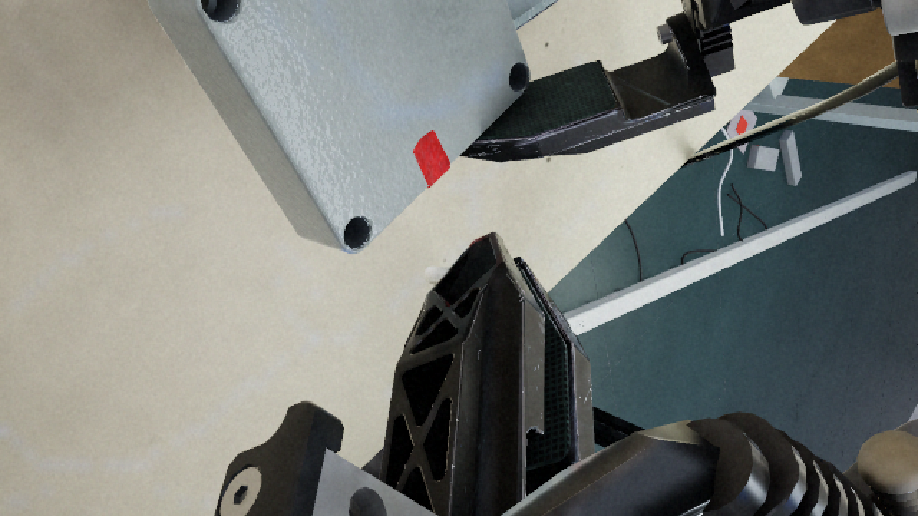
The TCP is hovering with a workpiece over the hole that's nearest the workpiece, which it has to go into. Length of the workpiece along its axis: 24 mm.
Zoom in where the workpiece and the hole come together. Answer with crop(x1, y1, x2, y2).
crop(300, 190, 450, 340)
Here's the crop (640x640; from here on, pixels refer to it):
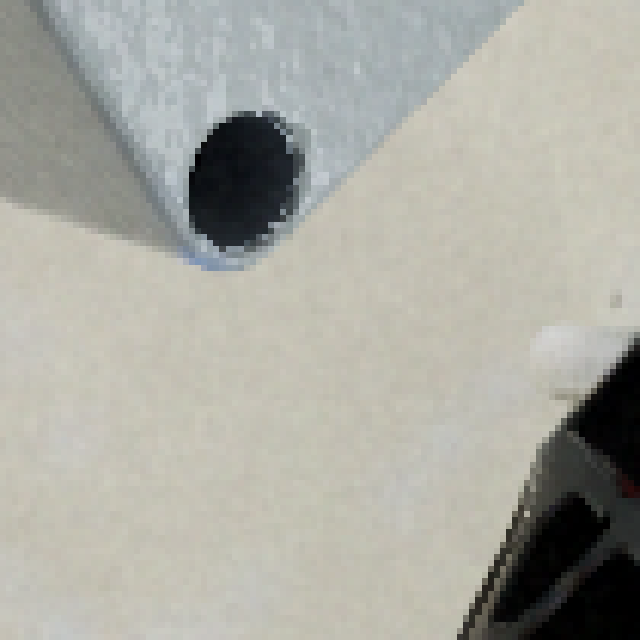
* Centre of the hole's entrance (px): (244, 182)
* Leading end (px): (546, 360)
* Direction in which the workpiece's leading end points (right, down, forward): [-0.79, -0.05, 0.62]
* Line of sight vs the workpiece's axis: 50 deg
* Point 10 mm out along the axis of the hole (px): (358, 222)
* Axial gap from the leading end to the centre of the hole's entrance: 22.8 mm
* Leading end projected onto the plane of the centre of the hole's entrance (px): (278, 260)
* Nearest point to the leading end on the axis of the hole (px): (515, 278)

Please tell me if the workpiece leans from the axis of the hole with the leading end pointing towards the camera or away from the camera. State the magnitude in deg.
Can't tell exactly from this view: somewhere between 14 deg towards and 14 deg away. I'd look again from closer, or from another side.

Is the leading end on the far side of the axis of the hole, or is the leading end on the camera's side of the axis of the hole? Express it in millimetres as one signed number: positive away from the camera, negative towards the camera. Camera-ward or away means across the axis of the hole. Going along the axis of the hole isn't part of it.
4.6

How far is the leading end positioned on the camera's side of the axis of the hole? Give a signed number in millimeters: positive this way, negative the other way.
-4.6

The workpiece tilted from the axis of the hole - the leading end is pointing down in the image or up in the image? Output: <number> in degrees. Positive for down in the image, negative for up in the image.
12

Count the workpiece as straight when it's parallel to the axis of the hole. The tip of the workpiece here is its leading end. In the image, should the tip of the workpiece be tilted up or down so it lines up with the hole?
up

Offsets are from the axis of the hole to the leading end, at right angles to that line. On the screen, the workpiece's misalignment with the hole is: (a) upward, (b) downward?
(b) downward

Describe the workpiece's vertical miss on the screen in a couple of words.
Too far down
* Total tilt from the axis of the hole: 12 deg
